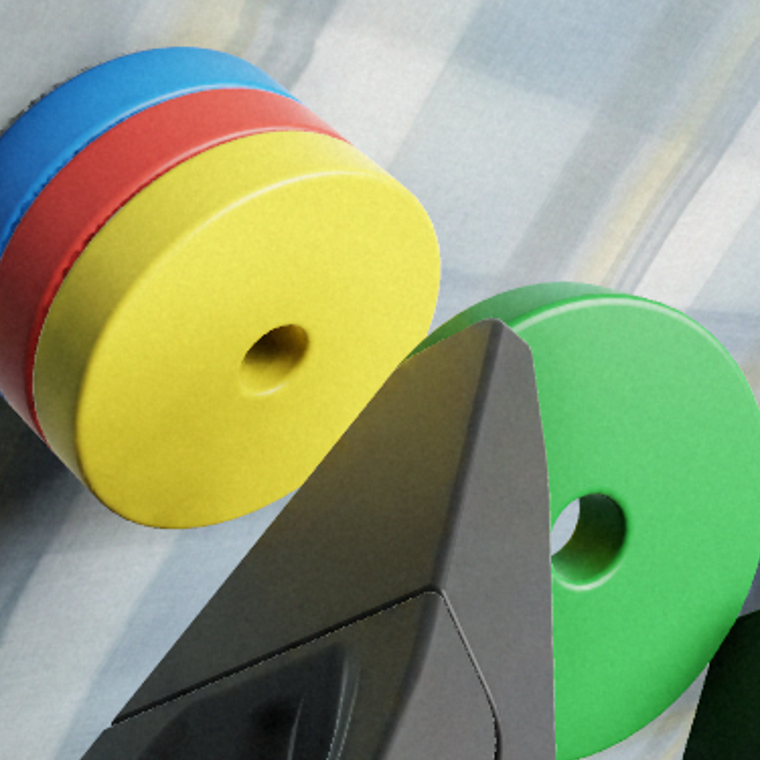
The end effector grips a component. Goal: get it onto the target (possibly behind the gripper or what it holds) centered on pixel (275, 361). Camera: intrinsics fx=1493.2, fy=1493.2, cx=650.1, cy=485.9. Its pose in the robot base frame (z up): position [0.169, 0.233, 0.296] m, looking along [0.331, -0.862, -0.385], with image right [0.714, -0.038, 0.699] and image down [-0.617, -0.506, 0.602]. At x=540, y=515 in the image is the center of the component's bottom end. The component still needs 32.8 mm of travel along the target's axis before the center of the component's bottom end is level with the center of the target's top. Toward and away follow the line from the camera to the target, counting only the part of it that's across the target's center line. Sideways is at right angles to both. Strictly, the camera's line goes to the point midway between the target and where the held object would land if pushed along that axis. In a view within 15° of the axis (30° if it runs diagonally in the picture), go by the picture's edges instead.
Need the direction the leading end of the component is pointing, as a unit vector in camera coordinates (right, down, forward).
[-0.61, -0.26, 0.75]

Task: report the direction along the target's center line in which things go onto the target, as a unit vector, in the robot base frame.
[0.00, 0.00, -1.00]

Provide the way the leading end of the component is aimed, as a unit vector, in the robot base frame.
[-0.03, -0.49, -0.87]

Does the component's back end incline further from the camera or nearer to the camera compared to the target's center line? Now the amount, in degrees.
nearer, 28°

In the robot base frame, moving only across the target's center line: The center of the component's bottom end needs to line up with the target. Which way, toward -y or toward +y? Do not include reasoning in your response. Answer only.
-y

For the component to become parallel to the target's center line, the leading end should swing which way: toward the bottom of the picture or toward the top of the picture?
up

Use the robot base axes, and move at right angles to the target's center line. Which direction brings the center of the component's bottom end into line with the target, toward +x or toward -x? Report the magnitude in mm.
-x, 6.0 mm
